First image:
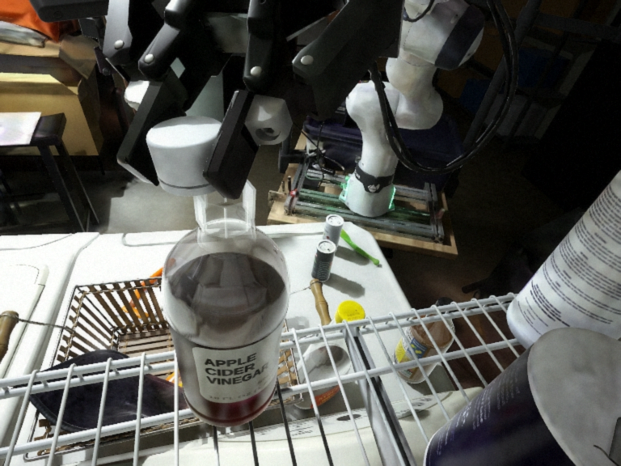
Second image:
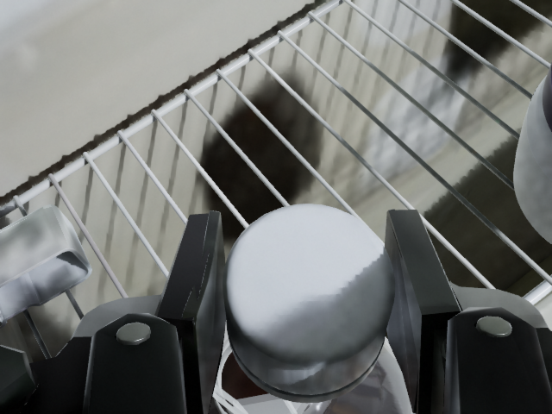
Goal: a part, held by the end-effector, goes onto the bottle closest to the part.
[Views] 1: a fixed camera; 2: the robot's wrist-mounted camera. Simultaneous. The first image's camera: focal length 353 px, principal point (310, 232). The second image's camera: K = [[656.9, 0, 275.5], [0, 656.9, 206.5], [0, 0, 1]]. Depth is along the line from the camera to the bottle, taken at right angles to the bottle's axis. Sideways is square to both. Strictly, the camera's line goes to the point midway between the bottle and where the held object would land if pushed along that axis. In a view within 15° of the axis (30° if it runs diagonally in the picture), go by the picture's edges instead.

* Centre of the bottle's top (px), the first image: (224, 189)
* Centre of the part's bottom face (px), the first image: (197, 175)
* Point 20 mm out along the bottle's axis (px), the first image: (223, 147)
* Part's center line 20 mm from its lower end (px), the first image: (187, 131)
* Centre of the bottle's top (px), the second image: (252, 342)
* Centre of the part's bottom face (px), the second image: (305, 322)
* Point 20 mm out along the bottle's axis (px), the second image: (230, 304)
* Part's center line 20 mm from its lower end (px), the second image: (304, 278)
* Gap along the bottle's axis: 0.0041 m
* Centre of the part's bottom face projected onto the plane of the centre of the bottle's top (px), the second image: (308, 329)
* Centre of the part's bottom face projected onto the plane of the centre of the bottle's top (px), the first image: (198, 183)
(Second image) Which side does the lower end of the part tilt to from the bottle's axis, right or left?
Left
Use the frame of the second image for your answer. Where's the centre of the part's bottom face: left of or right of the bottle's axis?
Right
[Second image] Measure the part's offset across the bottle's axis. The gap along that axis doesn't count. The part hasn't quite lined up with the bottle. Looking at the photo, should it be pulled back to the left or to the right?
It should be pulled back to the left.
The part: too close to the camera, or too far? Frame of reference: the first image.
Too far
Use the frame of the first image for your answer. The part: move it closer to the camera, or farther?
Closer
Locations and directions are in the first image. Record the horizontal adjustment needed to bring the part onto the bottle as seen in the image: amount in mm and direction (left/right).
10.8 mm right
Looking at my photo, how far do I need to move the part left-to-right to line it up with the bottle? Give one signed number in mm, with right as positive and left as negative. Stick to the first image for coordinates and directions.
+10.8 mm
